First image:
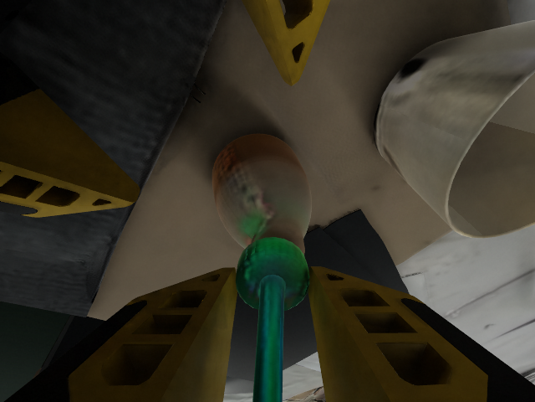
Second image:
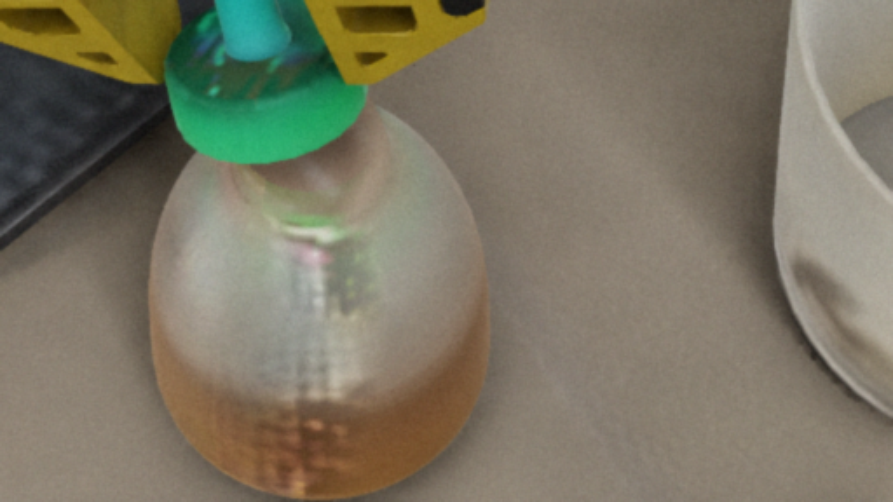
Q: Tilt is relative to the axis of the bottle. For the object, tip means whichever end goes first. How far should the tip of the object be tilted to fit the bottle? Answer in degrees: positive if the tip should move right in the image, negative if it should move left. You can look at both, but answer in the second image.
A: -6°
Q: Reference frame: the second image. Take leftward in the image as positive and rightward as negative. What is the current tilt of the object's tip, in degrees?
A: -6°
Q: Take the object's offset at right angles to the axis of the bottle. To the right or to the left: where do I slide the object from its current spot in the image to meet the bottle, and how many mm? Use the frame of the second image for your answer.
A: To the right, 5.6 mm
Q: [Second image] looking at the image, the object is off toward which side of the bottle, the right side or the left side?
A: the left side
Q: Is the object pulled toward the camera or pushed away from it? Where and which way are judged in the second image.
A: pushed
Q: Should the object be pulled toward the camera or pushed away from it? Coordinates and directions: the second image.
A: pulled
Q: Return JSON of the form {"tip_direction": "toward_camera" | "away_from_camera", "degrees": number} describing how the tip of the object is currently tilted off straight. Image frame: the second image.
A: {"tip_direction": "toward_camera", "degrees": 19}
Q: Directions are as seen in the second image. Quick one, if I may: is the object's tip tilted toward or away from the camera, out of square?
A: Toward
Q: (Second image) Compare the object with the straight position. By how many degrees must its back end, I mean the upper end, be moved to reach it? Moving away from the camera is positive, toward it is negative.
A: -19°
